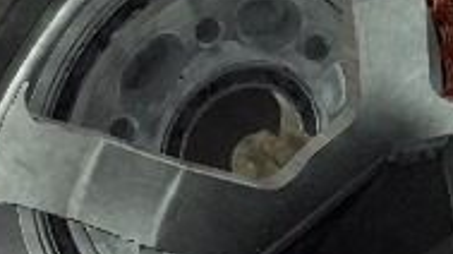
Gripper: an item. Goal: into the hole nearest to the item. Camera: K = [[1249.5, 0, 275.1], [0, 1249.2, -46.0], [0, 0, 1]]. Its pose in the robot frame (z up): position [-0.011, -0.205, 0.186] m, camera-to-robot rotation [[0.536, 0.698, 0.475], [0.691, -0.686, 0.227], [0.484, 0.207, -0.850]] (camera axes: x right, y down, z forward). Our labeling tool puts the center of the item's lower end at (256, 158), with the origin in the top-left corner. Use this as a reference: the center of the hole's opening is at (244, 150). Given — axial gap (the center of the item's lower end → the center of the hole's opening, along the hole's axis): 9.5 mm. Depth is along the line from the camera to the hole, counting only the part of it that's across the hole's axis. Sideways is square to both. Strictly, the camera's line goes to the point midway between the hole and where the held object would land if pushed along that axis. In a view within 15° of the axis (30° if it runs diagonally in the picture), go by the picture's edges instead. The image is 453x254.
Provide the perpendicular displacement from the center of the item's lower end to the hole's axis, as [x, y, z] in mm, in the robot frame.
[4.6, 0.8, 0.0]
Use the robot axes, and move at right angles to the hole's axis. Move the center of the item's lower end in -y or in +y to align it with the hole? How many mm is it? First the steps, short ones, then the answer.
Move down in the image ≈ 0.1 mm, along [0.18, -0.98, 0.00]
Move away from the camera ≈ 4.7 mm, along [0.98, 0.18, 0.00]
y: 0.1 × -0.98 + 4.7 × 0.18 = 0.7 mm
Answer: 0.7 mm +y
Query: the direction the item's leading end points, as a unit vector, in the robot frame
[0.02, 0.01, -1.00]
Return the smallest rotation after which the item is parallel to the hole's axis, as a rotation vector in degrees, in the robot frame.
[-1, 1, 0]
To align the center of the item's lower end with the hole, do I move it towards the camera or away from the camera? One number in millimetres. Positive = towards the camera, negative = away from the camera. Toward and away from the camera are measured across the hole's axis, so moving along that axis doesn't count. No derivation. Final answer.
-4.7
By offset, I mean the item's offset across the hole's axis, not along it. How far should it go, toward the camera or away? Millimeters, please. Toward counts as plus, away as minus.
-4.7 mm
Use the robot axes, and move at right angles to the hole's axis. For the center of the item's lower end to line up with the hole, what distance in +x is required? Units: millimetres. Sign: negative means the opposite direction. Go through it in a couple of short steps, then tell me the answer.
Move down in the image ≈ 0.1 mm, along [0.18, -0.98, 0.00]
Move away from the camera ≈ 4.7 mm, along [0.98, 0.18, 0.00]
x: 0.1 × 0.18 + 4.7 × 0.98 = 4.6 mm
Answer: 4.6
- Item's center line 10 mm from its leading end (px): (301, 192)
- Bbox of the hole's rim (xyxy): [184, 87, 300, 211]
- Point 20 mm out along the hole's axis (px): (334, 216)
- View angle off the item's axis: 34°
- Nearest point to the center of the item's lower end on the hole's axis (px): (284, 179)
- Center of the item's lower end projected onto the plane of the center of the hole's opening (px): (217, 129)
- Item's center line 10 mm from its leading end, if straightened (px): (303, 192)
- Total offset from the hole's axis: 4.7 mm
